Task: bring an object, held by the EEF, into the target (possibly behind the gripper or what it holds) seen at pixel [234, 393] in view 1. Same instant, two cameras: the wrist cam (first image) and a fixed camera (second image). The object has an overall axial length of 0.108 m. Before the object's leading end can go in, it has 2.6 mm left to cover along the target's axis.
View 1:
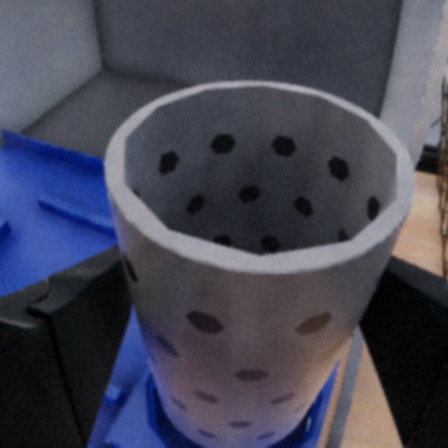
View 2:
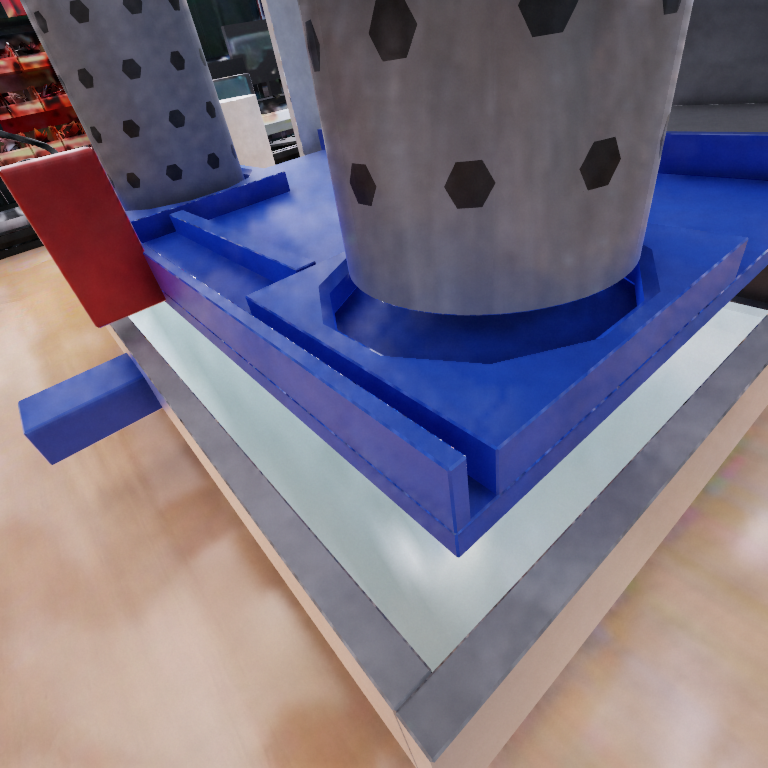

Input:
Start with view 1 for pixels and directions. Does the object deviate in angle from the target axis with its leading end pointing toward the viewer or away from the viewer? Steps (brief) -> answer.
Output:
If it were straight, the object would be seen about 21° from end-on
It's seen about 22° from end-on
Its rear end leans 22 - 21 = 1° away from the viewer, so its leading end points toward the viewer
Answer: Toward
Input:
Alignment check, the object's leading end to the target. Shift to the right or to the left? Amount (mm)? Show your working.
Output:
Leading end at (236, 381), target at (234, 393)
Gap along the axis ≈ 2.6 mm
Pushed straight in, it lands at (235, 384)
Its miss has a component of 0.4 px to the right
Scale that way ≈ 2.64 px/mm
Offset = 0.4 / 2.64 = 0.2 mm
Answer: Left, 0.2 mm
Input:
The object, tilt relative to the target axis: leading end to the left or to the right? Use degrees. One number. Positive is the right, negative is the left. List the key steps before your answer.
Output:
Leading end at (236, 381)
50 mm back along its center line: (244, 316)
If it were straight, that would be at (242, 321)
The difference has a component of 1.5 px to the right
At about 3.57 px/mm, that's 1.5 / 3.57 = 0.4 mm
Its rear end leans asin(0.4 / 50) = 0° that way
Answer: 0
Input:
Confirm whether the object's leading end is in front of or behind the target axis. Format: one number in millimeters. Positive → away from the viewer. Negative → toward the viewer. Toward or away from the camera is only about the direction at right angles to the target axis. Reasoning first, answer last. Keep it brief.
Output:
View 1: leading end at (236, 381), target at (234, 393)
View 2: leading end at (484, 249), target at (475, 269)
Let g be the gap along the axis, d the offset away from view 1's camera, and s the offset to the right in view 1
s ≈ 0.2 mm
In view 1 it looks 4.8 mm out along the axis: 0.32 g + 0.95 d = 4.8
In view 2 it looks 3.8 mm out along the axis: 0.91 g + 0.36 d - 0.19 s = 3.8
Solving: g = 2.6 mm, d = 4.2 mm
Answer: 4.2
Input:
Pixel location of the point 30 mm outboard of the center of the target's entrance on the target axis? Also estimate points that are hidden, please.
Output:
(237, 364)
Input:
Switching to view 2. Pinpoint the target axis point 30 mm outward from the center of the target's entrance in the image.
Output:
(468, 102)
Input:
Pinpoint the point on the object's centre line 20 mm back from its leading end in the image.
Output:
(484, 144)
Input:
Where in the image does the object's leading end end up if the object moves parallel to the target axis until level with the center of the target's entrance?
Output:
(484, 261)
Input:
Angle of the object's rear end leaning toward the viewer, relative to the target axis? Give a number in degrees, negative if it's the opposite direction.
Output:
-1
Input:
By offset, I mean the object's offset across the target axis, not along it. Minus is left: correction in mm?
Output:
-2.1 mm
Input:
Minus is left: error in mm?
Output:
2.1 mm
